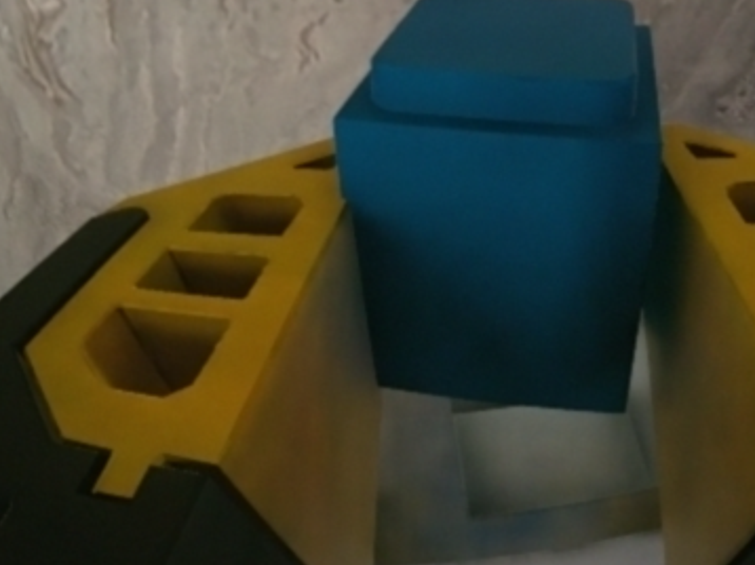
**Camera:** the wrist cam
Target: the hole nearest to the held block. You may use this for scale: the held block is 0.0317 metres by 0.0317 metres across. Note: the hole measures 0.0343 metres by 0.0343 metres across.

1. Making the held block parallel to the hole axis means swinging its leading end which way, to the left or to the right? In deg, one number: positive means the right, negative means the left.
0
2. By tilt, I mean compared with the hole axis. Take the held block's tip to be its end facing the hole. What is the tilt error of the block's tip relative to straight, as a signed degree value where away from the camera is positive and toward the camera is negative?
-8°
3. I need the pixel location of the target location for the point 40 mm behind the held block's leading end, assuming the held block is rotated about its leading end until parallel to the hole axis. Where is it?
(513, 75)
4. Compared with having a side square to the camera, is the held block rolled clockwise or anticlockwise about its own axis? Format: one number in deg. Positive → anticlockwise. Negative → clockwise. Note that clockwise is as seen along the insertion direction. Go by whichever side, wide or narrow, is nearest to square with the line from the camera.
-7
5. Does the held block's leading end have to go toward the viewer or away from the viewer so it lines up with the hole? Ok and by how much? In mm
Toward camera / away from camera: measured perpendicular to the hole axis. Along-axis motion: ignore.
toward, 0.4 mm
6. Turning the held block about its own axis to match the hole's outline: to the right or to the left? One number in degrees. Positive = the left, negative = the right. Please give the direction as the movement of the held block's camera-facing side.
-17
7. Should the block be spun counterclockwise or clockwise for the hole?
Counterclockwise
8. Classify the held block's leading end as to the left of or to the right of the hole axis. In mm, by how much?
left, 8.0 mm
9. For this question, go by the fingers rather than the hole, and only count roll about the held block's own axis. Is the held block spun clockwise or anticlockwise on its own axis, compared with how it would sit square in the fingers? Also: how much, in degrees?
clockwise, 8 degrees
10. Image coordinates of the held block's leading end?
(511, 319)
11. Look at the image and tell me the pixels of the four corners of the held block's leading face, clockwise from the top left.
(425, 240), (628, 258), (625, 415), (366, 386)
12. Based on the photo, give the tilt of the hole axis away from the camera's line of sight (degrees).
32 degrees
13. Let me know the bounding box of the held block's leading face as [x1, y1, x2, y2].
[366, 240, 628, 415]
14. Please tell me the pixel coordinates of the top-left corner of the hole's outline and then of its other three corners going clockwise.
(442, 338), (636, 313), (697, 477), (466, 518)
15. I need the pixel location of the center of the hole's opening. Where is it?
(561, 408)
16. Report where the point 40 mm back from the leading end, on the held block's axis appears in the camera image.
(514, 51)
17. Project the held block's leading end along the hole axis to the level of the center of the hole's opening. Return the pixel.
(510, 403)
